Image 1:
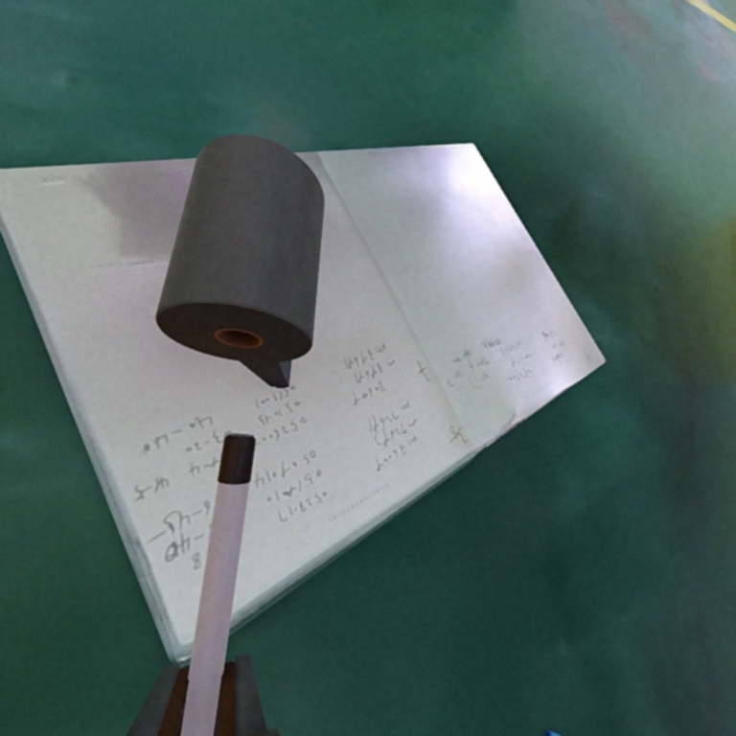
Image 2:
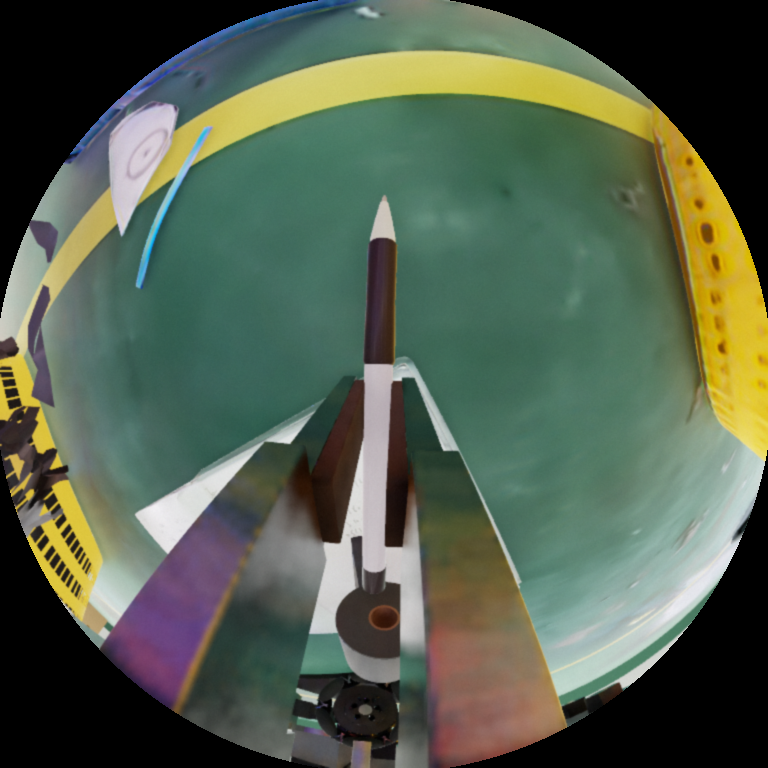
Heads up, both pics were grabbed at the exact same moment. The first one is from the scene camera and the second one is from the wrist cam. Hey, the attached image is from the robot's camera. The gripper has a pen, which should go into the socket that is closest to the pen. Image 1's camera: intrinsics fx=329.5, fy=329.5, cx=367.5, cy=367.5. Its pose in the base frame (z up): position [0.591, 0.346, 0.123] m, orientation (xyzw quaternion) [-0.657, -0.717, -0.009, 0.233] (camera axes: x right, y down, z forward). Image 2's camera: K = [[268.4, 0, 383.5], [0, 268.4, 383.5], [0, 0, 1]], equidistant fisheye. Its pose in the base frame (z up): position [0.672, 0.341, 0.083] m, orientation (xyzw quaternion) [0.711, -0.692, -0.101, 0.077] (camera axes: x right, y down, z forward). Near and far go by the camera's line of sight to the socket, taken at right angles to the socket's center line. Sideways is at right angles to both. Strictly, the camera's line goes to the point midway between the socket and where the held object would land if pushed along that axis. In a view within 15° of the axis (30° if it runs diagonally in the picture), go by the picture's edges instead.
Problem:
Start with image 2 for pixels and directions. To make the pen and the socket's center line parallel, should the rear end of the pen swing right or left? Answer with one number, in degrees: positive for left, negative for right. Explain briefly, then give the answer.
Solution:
Leading end at [373, 588]
50 mm back along its center line: [376, 466]
If it were straight, that would be at [373, 485]
The difference has a component of 1.5 px right
At about 3.61 px/mm, that's 1.5 / 3.61 = 0.4 mm
Its rear end leans asin(0.4 / 50) = 0° that way
Final answer: 0
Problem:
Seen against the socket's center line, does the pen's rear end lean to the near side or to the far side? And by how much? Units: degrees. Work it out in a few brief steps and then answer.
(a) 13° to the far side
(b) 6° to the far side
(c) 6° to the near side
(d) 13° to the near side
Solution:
If it were straight, the pen would be seen about 32° from end-on
It's seen about 45° from end-on
Its rear end leans 45 - 32 = 13° to the far side, so its leading end points to the near side
Final answer: a
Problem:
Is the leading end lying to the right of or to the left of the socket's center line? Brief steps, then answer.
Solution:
Leading end at [373, 588], socket at [384, 617]
Gap along the axis ≈ 27.9 mm
Pushed straight in, it lands at [374, 618]
Its miss has a component of 10.0 px left
Scale that way ≈ 2.3 px/mm
Offset = 10.0 / 2.3 = 4.3 mm
Final answer: Left
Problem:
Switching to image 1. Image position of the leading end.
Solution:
[240, 435]
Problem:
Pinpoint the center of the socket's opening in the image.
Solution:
[239, 338]
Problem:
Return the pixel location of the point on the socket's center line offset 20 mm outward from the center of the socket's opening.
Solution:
[228, 405]
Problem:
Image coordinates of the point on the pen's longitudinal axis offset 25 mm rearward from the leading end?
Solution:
[226, 531]
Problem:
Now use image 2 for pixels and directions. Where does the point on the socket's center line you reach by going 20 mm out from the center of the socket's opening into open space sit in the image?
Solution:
[385, 597]
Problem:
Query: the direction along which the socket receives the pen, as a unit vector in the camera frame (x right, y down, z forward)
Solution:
[-0.02, 0.97, 0.25]
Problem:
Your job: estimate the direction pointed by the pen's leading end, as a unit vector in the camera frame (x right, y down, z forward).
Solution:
[-0.03, 1.00, 0.02]
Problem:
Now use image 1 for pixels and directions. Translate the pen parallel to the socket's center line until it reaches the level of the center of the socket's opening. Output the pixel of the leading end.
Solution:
[254, 340]
